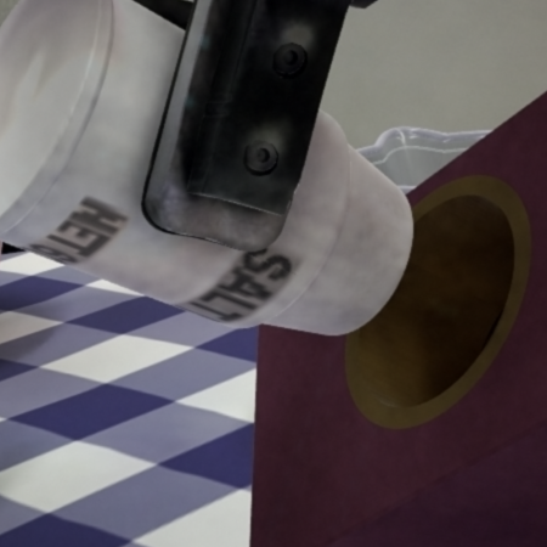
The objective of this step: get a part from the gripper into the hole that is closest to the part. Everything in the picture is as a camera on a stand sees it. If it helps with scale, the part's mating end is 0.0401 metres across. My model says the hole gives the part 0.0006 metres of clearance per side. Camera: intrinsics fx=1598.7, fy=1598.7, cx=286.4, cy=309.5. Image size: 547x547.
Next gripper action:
Move the part 1.0 mm towards the camera. Then push it straight in.
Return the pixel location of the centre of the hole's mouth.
[432, 299]
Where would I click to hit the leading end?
[364, 262]
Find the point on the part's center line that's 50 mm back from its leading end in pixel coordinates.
[127, 149]
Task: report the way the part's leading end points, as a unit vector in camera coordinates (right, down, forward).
[0.78, 0.34, 0.52]
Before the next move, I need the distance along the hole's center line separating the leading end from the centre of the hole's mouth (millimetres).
15.7 mm
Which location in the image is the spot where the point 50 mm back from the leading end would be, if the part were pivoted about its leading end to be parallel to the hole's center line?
[127, 140]
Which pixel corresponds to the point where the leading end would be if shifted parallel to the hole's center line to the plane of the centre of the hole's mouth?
[431, 296]
